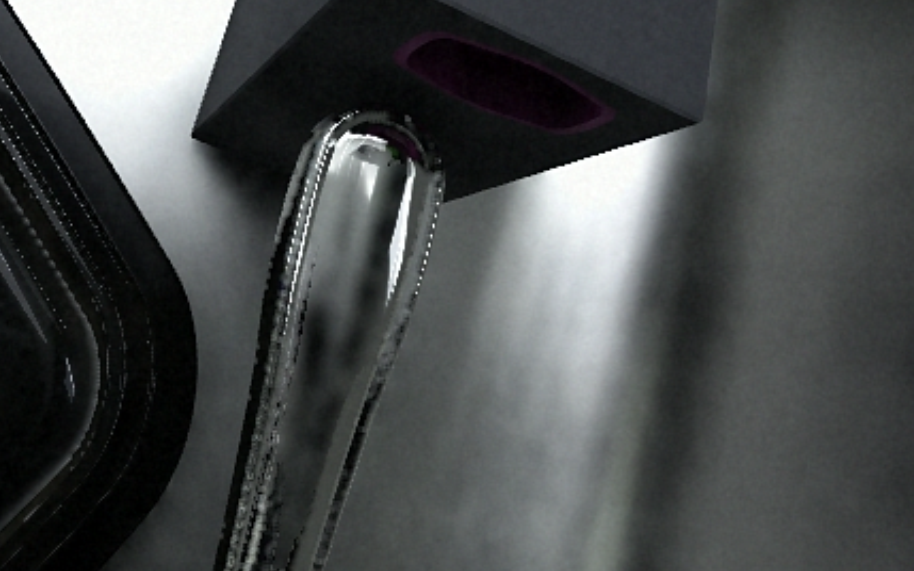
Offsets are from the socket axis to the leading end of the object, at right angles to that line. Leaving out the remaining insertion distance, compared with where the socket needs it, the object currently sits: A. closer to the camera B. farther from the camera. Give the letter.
B
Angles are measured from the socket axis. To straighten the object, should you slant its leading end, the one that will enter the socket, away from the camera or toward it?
away
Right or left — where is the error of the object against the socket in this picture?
Left
